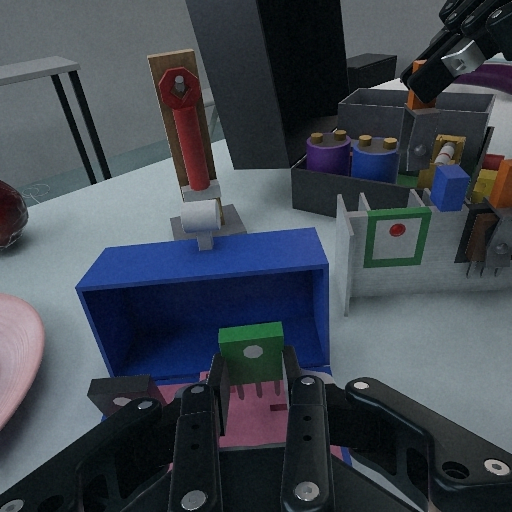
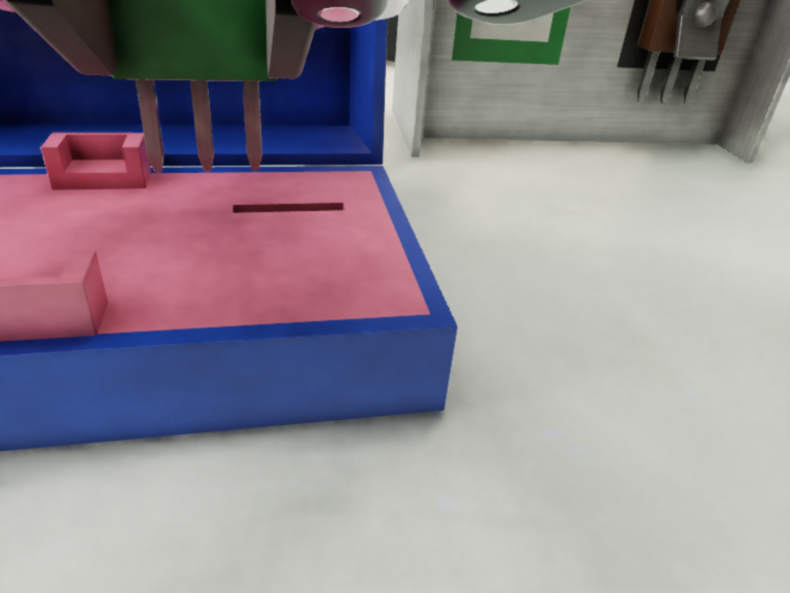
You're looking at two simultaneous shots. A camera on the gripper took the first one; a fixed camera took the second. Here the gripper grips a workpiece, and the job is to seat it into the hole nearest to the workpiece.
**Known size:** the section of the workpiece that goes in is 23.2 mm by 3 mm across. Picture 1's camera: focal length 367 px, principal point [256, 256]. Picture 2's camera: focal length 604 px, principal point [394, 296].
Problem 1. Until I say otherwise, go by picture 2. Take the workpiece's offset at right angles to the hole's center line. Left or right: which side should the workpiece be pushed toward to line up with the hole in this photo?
right
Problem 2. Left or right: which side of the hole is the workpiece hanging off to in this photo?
left
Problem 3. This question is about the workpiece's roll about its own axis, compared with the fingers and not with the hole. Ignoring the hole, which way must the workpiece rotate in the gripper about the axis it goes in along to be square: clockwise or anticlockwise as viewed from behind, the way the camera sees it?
clockwise
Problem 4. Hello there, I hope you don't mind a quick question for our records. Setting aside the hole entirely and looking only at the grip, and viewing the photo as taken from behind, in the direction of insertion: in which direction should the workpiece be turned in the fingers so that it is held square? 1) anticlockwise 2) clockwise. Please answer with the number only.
2
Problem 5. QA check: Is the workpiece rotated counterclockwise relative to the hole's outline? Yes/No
Yes
